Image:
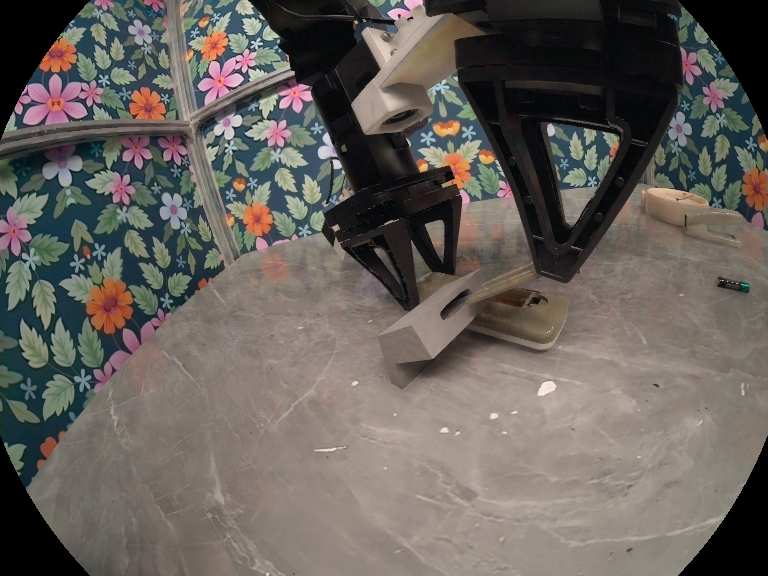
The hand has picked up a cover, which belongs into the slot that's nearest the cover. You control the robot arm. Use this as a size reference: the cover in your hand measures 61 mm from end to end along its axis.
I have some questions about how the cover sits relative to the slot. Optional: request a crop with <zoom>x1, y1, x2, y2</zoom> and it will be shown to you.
<zoom>430, 220, 570, 360</zoom>
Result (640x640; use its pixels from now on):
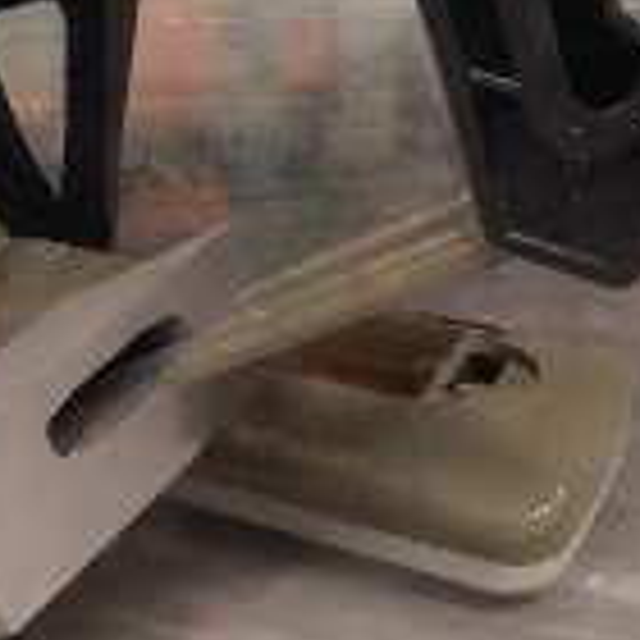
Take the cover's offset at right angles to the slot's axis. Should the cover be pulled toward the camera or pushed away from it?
pulled
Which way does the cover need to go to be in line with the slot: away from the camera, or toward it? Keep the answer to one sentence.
It needs to go toward the camera.
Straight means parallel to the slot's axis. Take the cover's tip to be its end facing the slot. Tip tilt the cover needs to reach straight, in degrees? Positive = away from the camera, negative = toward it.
+5°
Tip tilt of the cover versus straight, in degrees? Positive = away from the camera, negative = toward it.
-5°
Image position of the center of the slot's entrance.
x=123, y=382
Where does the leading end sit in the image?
x=205, y=338
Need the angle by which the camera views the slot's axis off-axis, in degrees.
44°
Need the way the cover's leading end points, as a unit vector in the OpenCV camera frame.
[-0.52, 0.30, 0.80]
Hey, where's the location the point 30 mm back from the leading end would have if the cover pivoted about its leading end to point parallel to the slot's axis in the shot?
x=408, y=256
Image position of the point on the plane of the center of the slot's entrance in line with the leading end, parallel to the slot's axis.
x=179, y=348
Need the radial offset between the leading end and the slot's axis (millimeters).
10.7 mm
